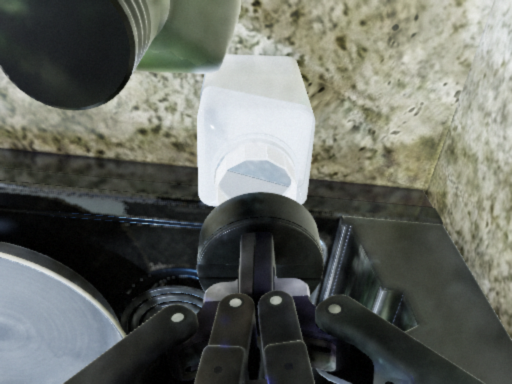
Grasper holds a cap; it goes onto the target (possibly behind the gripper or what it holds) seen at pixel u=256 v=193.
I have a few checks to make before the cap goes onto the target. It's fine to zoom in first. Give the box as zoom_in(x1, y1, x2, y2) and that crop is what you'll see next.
zoom_in(90, 50, 370, 330)
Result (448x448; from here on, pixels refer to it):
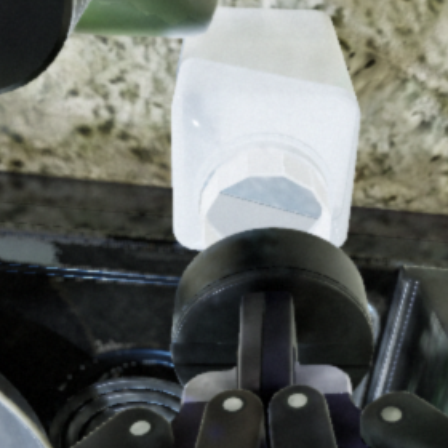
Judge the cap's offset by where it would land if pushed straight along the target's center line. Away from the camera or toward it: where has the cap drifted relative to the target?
Toward it
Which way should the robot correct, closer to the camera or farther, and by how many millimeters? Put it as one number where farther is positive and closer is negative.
+14.5 mm
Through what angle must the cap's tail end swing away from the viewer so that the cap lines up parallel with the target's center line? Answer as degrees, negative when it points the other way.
-4
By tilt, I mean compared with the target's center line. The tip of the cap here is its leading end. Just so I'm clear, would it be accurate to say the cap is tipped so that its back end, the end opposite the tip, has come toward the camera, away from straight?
No
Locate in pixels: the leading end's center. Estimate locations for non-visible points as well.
(270, 303)
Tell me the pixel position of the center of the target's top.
(265, 230)
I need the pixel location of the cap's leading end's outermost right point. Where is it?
(365, 298)
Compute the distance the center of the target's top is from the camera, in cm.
28.9 cm
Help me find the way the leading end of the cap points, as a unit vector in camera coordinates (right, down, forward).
[-0.04, -0.58, 0.82]
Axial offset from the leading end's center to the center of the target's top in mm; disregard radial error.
63.4 mm
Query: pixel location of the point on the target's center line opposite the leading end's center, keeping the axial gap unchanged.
(270, 342)
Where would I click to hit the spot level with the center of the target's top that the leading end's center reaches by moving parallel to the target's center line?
(264, 196)
